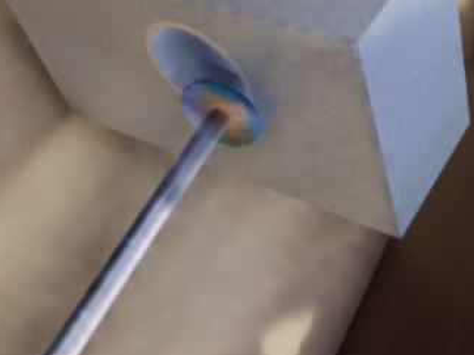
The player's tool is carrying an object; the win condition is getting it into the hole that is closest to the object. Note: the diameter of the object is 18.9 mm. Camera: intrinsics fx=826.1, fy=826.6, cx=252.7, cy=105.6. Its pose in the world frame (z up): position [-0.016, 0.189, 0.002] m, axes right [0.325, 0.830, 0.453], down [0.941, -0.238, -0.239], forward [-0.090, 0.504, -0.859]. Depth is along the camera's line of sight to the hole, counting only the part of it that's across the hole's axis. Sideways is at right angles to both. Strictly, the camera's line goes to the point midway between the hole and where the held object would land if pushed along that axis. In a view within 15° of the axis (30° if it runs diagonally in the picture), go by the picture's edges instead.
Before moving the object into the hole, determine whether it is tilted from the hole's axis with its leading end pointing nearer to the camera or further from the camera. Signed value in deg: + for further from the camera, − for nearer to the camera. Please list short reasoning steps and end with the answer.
If it were straight, the object would be seen about 63° from end-on
It's seen about 56° from end-on
Its tail end leans 63 - 56 = 7° nearer to the camera, so its leading end points further from the camera
Final answer: 7

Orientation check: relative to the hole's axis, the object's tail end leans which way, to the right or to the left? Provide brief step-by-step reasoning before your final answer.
Leading end at (223, 110)
50 mm back along its center line: (93, 305)
If it were straight, that would be at (69, 300)
The difference has a component of 20.7 px to the right
At about 5.57 px/mm, that's 20.7 / 5.57 = 3.7 mm
Its tail end leans asin(3.7 / 50) = 4° that way, so its leading end points to the left
Final answer: right

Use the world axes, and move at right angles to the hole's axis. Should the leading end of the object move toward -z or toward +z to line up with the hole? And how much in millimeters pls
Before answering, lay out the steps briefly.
Move to the right ≈ -9.2 mm, along [0.85, 0.51, 0.15]
Move further from the camera ≈ -1.6 mm, along [0.13, 0.08, -0.99]
z: -9.2 × 0.15 + -1.6 × -0.99 = 0.2 mm
Final answer: +z, 0.2 mm

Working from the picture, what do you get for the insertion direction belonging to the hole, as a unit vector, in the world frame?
[-0.52, 0.86, 0.00]

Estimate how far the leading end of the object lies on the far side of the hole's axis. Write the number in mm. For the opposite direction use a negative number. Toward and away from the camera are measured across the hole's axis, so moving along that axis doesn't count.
1.6

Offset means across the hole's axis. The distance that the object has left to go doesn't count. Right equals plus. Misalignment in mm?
9.2 mm

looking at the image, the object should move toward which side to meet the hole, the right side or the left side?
the left side

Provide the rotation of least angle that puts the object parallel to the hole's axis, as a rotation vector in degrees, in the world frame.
[7, 4, -3]

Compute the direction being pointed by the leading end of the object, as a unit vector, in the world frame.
[-0.56, 0.82, -0.14]
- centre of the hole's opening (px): (198, 72)
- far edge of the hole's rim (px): (182, 92)
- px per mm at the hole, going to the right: 4.8
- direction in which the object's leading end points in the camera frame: [0.44, -0.68, 0.58]
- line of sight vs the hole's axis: 62°
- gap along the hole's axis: 2.4 mm
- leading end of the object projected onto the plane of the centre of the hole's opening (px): (229, 102)
